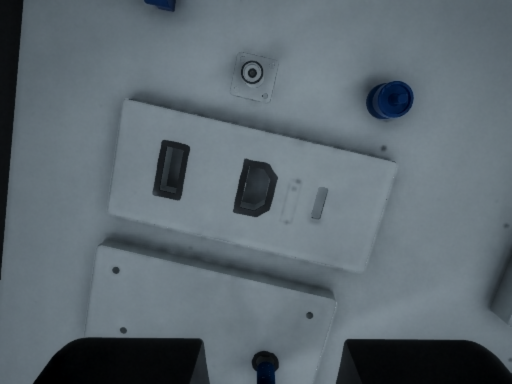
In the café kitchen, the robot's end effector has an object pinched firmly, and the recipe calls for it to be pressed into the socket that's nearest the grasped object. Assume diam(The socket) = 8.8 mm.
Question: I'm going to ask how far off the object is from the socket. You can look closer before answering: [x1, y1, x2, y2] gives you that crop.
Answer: [210, 284, 310, 384]
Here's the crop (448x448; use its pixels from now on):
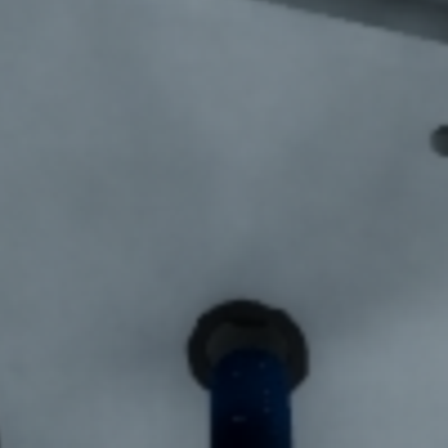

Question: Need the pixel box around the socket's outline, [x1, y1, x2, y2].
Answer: [205, 317, 289, 391]

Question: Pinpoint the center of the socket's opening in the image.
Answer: (247, 354)

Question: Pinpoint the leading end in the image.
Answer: (249, 378)

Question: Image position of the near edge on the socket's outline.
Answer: (248, 316)

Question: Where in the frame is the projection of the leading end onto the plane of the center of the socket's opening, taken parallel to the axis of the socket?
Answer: (249, 370)

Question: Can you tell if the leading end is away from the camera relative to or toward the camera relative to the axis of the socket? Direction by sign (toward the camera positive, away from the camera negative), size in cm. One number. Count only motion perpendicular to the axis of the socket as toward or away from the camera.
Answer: -0.20

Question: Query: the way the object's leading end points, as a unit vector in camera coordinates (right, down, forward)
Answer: [0.02, -0.18, 0.98]
